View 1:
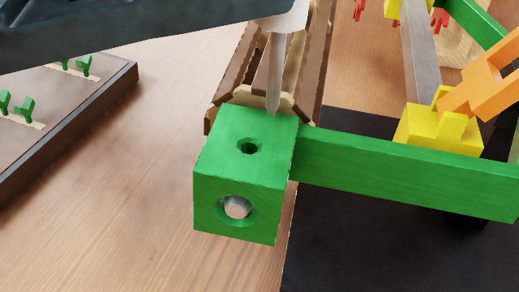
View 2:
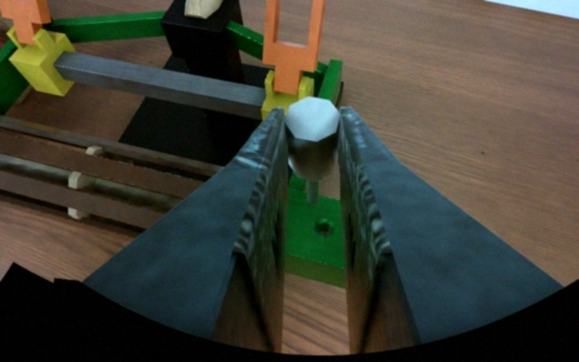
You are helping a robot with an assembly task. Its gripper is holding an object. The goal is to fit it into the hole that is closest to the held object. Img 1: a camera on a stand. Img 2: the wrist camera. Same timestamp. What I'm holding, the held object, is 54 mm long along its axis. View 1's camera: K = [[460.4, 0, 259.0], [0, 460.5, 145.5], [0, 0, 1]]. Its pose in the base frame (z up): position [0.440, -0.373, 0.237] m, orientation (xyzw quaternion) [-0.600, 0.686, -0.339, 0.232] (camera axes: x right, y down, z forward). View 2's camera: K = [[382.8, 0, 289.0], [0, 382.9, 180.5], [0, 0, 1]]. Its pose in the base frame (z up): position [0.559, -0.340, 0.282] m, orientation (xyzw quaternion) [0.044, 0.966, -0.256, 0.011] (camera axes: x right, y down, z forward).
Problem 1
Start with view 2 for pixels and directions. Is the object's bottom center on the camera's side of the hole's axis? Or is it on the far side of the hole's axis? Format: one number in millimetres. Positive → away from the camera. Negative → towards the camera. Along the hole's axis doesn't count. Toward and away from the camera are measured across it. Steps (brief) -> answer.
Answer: View 2: bottom at [313, 203], hole at [324, 228]
View 1: bottom at [271, 115], hole at [249, 145]
Let g be the gap along the axis, d the offset away from view 2's camera, and s the offset to the right in view 2
s ≈ -4.9 mm
In view 2 it looks 9.0 mm out along the axis: 0.38 g + 0.92 d + 0.04 s = 9.0
In view 1 it looks 10.1 mm out along the axis: 0.75 g + 0.04 d - 0.66 s = 10.1
Solving: g = 8.8 mm, d = 6.4 mm
Answer: 6.4

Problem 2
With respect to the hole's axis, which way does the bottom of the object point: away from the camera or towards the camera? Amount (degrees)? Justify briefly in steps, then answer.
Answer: Bottom at [313, 203]
50 mm back along its center line: [312, 126]
If it were straight, that would be at [315, 122]
The difference has a component of 4.3 px towards the camera
At about 2.93 px/mm, that's 4.3 / 2.93 = 1.5 mm
Its upper end leans asin(1.5 / 50) = 2° that way, so its bottom points away from the camera
Answer: away, 2°

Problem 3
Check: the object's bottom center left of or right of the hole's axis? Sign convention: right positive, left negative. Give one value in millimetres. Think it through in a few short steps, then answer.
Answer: Bottom at [313, 203], hole at [324, 228]
Gap along the axis ≈ 8.9 mm
Pushed straight in, it lands at [313, 213]
Its miss has a component of 12.1 px left
Scale that way ≈ 2.49 px/mm
Offset = 12.1 / 2.49 = 4.9 mm
Answer: -4.9

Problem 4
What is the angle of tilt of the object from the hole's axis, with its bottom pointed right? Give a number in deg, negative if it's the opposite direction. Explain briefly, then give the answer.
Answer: Bottom at [313, 203]
50 mm back along its center line: [312, 126]
If it were straight, that would be at [315, 122]
The difference has a component of 2.1 px left
At about 3.68 px/mm, that's 2.1 / 3.68 = 0.6 mm
Its upper end leans asin(0.6 / 50) = 1° that way, so its bottom points right
Answer: 1
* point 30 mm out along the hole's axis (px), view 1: [257, 64]
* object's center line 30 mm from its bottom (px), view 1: [279, 28]
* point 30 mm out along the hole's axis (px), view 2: [327, 193]
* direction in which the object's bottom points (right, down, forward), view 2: [0.06, 0.47, 0.88]
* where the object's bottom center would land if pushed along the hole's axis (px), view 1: [268, 137]

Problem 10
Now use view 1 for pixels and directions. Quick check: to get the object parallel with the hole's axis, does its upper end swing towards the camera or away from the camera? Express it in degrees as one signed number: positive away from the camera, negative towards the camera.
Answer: -1
